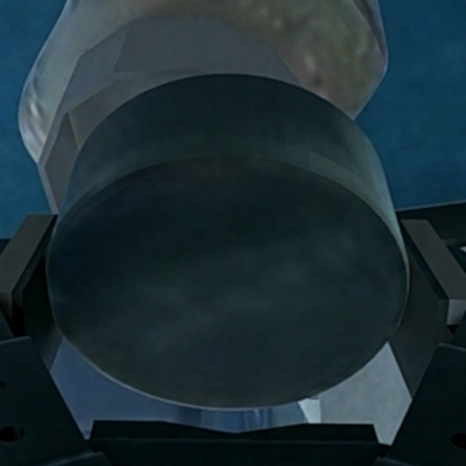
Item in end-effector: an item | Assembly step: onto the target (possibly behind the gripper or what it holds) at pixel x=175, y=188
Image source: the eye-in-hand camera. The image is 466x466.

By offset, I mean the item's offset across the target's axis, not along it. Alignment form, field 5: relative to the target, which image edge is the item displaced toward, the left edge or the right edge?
Right edge
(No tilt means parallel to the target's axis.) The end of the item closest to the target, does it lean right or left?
It leans left.
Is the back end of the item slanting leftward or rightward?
It slants rightward.
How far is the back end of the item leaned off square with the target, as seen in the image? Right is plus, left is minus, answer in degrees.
4°
